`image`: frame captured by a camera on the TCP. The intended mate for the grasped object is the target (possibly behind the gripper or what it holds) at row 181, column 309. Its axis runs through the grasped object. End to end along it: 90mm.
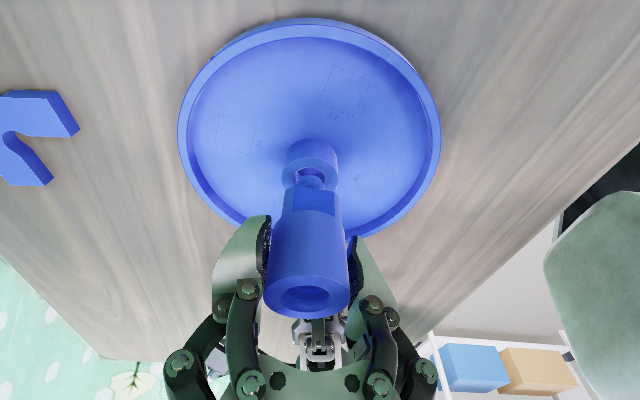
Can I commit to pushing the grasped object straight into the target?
Not yet. Shift the grasped object 0.0055 m further from the camera. Then slide it straight in.
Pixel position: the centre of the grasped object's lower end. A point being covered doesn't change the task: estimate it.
(310,183)
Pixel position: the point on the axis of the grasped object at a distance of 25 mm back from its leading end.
(309,206)
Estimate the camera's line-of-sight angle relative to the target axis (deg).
39
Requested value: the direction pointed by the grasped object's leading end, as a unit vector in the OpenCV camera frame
[-0.01, -0.68, 0.74]
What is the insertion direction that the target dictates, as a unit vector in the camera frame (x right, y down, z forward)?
[0.00, -0.68, 0.73]
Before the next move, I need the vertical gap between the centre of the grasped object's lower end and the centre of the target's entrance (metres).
0.0088
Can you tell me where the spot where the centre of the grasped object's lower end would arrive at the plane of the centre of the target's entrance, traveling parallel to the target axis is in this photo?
(310,175)
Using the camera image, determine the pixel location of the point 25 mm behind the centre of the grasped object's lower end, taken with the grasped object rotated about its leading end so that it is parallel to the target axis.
(309,207)
